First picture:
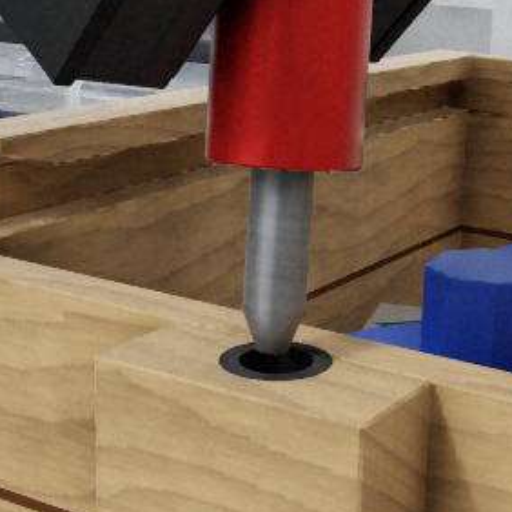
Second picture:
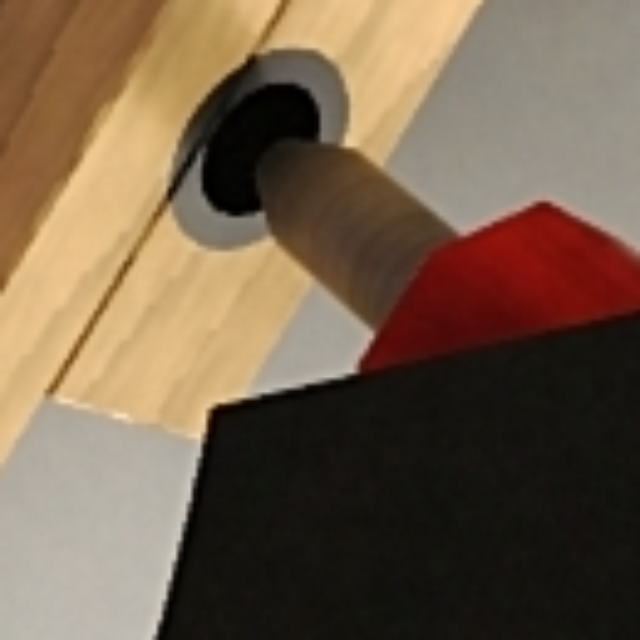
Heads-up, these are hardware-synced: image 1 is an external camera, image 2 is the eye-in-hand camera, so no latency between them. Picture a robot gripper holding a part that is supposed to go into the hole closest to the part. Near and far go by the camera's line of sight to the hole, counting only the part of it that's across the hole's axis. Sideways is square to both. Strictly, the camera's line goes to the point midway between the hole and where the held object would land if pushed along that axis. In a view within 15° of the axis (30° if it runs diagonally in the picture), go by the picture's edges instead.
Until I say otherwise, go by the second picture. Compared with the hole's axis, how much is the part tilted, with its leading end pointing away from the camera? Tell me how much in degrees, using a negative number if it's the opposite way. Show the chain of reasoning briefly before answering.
If it were straight, the part would be seen about 51° from end-on
It's seen about 43° from end-on
Its back end leans 51 - 43 = 8° closer to the camera, so its leading end points farther from the camera
So: +8

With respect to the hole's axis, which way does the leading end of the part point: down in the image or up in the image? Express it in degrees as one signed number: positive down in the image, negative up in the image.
-4

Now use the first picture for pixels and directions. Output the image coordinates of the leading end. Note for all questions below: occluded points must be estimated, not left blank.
(271, 352)

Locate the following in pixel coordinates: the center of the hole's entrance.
(276, 360)

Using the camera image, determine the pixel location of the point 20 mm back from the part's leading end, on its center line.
(283, 144)

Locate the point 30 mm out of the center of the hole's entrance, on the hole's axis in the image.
(283, 48)

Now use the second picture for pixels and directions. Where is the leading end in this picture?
(279, 164)

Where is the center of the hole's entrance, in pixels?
(261, 149)

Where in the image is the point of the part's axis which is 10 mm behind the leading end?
(393, 262)

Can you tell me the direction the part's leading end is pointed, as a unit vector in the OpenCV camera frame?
[-0.64, -0.46, 0.62]

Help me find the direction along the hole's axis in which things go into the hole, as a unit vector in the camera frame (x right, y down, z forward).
[-0.73, -0.46, 0.50]

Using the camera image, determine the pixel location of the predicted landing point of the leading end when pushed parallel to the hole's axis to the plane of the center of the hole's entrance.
(267, 155)

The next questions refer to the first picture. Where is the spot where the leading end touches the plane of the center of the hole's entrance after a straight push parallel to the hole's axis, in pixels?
(271, 361)
